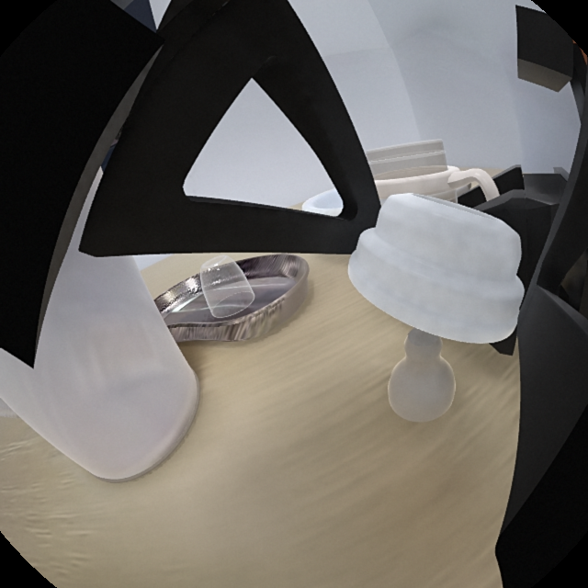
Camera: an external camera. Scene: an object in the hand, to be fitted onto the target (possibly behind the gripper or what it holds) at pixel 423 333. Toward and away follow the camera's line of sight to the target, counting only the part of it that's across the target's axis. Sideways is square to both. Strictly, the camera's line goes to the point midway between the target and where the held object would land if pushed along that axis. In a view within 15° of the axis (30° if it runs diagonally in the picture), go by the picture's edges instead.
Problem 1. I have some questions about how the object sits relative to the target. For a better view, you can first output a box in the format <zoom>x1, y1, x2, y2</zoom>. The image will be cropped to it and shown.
<zoom>340, 170, 580, 410</zoom>
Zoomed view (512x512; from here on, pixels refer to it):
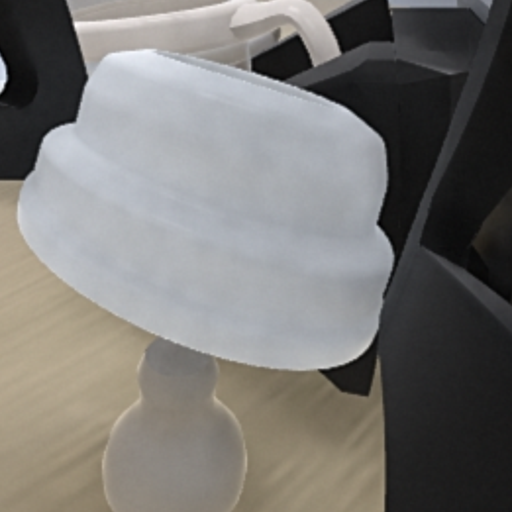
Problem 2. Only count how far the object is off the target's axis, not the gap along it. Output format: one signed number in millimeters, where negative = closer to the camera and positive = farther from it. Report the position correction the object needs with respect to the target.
-5
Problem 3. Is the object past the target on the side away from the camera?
Yes
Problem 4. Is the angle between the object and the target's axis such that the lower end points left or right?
left
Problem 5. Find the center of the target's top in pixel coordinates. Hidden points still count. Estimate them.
(177, 350)
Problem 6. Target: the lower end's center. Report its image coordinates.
(202, 251)
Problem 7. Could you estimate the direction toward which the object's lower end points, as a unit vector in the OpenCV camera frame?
[-0.08, 0.87, 0.48]
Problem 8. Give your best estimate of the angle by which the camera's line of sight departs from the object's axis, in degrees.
69.2 degrees
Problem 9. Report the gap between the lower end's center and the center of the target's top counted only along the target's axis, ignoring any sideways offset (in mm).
13 mm
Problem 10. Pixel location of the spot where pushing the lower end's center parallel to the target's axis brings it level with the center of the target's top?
(203, 328)
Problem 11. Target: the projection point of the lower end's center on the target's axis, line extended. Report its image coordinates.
(175, 272)
